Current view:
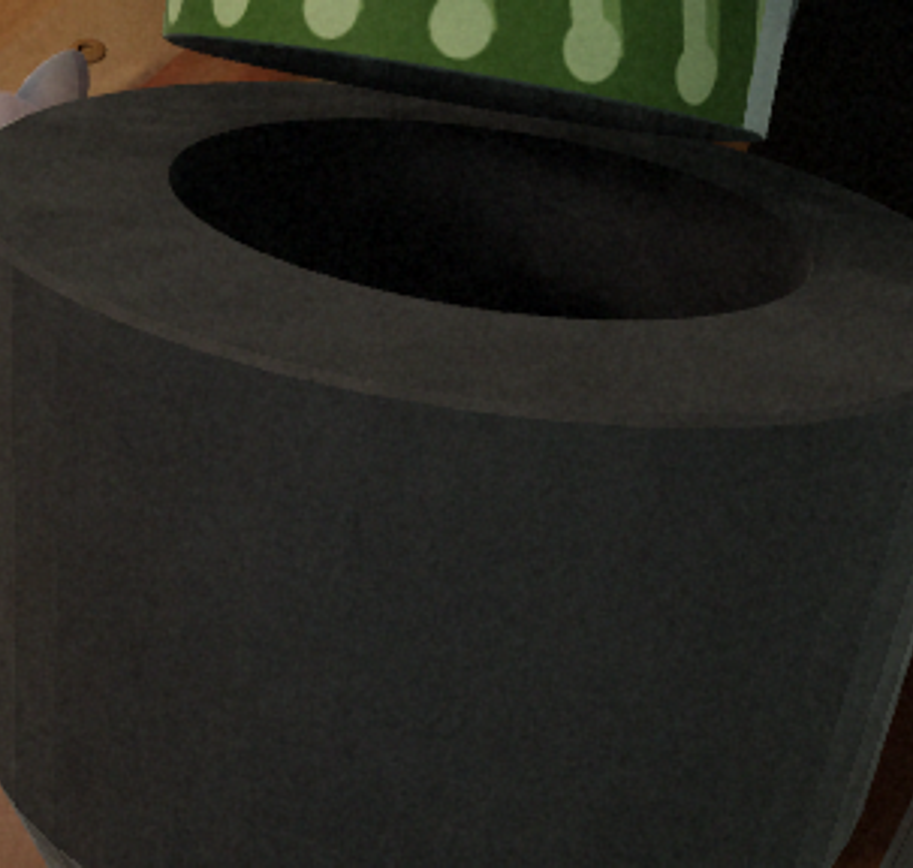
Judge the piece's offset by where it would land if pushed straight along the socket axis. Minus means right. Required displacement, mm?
-5 mm
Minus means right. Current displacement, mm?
5 mm
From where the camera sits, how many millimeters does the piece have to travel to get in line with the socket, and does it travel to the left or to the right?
5 mm, to the right
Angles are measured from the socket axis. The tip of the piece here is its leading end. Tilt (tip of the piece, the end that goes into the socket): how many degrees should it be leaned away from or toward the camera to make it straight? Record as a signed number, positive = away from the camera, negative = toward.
14°
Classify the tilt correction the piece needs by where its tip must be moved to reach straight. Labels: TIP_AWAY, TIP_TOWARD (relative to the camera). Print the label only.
TIP_AWAY
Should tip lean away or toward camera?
away
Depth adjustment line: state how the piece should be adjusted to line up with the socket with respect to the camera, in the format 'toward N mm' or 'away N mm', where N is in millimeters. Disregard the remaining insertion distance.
toward 5 mm
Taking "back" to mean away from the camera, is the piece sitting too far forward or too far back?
too far back
